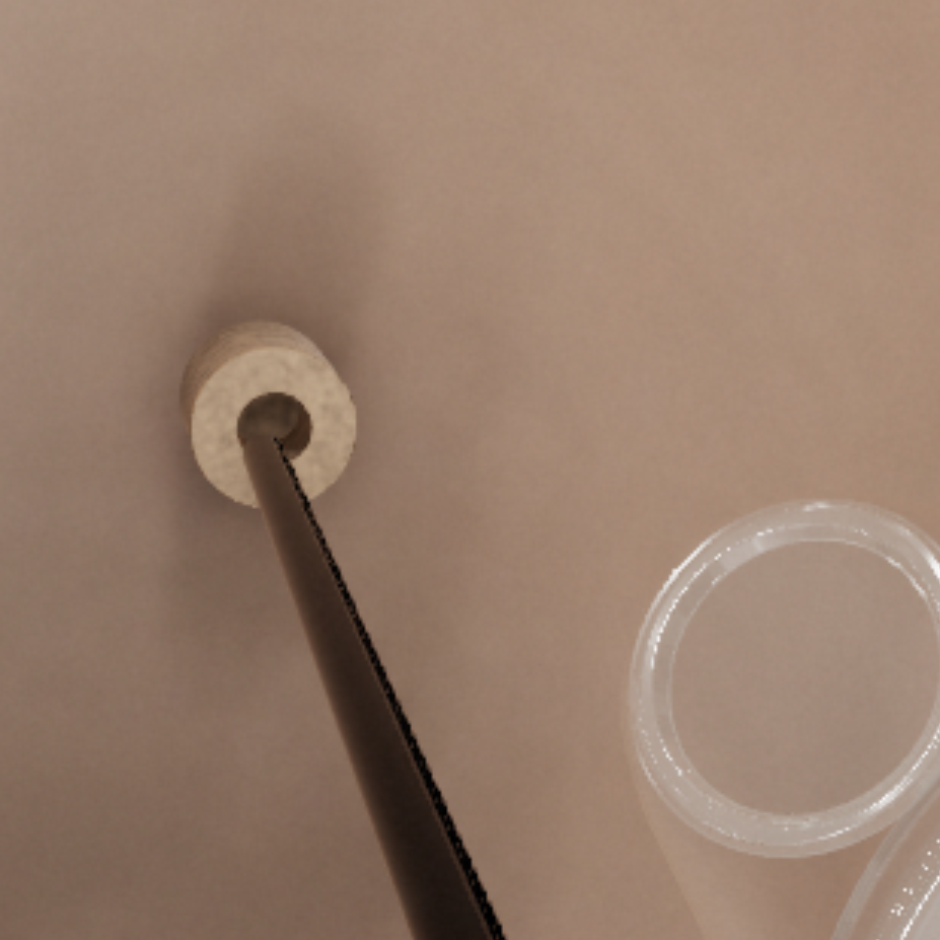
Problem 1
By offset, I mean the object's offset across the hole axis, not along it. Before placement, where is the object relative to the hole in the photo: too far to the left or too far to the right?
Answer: It's too far to the left.

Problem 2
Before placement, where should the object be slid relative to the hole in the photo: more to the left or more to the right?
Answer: It should be slid more to the right.

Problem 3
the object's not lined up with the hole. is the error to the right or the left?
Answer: to the left

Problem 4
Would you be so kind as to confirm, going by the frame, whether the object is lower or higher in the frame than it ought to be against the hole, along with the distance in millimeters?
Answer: Higher, 1.3 mm

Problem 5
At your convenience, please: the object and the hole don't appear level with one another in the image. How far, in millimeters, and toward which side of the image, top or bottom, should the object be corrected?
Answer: Toward the bottom, 1.3 mm
